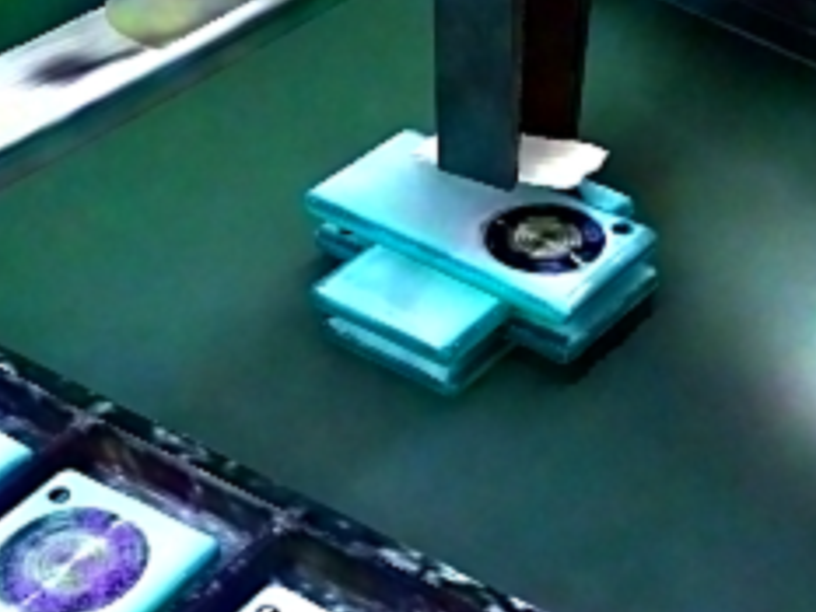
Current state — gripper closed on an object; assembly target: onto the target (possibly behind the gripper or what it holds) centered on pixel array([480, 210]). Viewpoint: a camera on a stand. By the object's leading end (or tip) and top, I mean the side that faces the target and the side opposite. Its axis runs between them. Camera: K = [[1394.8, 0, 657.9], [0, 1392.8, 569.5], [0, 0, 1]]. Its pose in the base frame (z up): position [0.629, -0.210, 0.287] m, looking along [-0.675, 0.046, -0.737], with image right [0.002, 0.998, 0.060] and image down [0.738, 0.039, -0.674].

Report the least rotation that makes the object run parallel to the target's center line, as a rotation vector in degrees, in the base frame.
[-3, 11, 0]
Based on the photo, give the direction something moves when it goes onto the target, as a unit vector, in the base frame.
[0.00, 0.00, -1.00]
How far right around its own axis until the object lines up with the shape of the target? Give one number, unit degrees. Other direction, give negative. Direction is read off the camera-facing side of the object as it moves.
-6
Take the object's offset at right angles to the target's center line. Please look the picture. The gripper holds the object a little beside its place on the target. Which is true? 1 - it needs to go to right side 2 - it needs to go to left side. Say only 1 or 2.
2
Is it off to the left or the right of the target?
right
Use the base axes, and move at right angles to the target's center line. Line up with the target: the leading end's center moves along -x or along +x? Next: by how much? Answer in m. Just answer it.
+x, 0.0126 m
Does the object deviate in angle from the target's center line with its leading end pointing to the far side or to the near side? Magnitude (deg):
near side, 11 degrees
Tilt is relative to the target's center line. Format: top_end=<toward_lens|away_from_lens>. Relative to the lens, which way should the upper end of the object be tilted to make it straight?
top_end=toward_lens
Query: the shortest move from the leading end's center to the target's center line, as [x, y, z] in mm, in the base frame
[12.6, -9.4, 0.0]
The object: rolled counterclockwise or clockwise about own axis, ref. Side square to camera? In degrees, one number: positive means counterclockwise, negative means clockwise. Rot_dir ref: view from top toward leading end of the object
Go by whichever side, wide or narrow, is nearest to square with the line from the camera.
-31
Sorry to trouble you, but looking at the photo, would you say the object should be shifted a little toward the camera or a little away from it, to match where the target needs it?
toward
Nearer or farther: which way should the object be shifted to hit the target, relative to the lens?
Nearer
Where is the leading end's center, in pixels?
(511, 160)
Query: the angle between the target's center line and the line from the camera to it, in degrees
57 degrees
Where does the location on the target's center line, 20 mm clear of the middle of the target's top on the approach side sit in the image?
(477, 155)
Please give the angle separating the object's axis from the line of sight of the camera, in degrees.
70 degrees
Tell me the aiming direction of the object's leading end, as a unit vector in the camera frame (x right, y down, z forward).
[-0.01, 0.80, 0.60]
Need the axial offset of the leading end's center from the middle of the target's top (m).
0.0110 m
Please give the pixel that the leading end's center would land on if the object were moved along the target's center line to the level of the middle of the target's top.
(511, 190)
